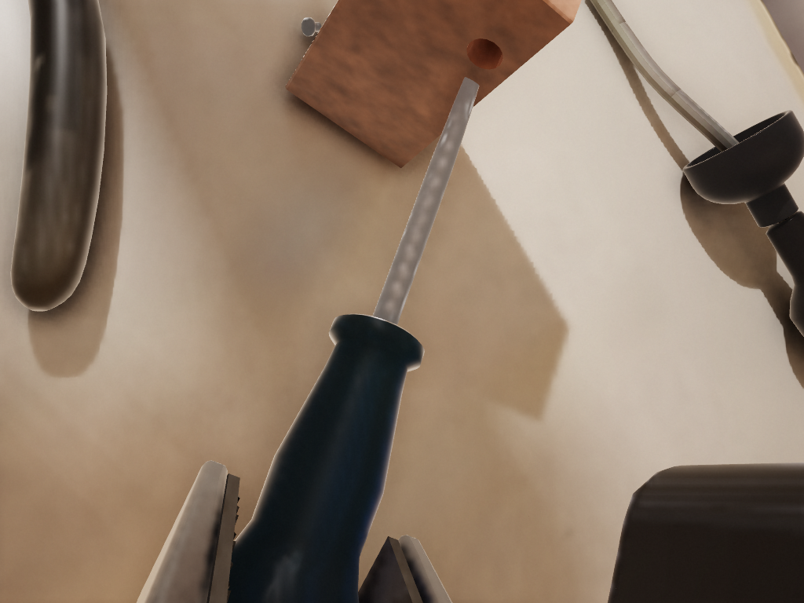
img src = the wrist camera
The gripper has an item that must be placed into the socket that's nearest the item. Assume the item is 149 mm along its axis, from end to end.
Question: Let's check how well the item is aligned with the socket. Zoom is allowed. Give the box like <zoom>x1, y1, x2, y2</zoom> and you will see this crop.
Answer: <zoom>350, 0, 590, 240</zoom>
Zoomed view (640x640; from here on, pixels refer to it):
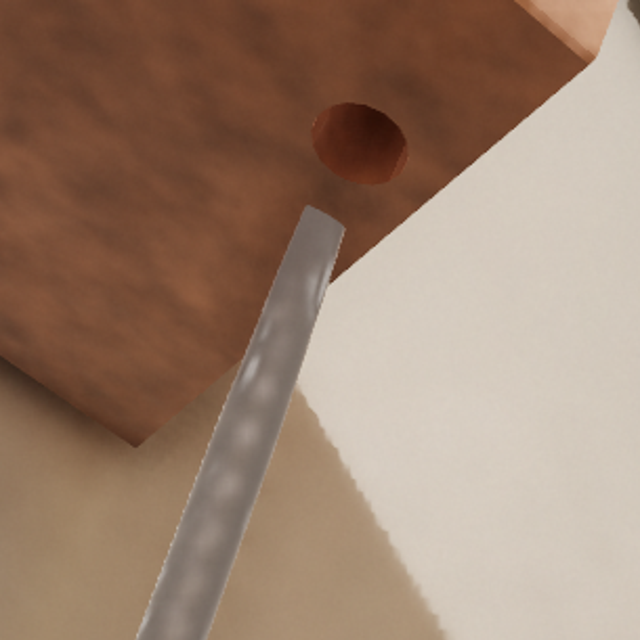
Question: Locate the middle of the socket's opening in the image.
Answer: x=359, y=144
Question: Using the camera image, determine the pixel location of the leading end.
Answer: x=325, y=217
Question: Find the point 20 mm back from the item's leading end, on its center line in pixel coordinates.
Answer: x=259, y=396
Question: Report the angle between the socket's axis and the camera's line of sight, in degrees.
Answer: 44
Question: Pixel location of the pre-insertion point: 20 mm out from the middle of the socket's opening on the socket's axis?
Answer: x=285, y=309
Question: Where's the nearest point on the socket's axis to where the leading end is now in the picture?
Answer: x=326, y=217
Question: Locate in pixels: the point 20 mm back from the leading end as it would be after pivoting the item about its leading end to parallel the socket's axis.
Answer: x=247, y=390
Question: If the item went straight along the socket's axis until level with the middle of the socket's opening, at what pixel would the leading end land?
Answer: x=358, y=144
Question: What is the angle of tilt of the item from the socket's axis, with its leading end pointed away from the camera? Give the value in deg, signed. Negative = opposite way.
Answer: 0
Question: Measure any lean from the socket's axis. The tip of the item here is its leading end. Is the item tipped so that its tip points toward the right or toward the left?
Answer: Its tip points toward the left.
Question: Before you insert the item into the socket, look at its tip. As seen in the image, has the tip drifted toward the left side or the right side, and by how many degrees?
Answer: The left side, 3 degrees
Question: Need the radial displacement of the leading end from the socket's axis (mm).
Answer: 0.1
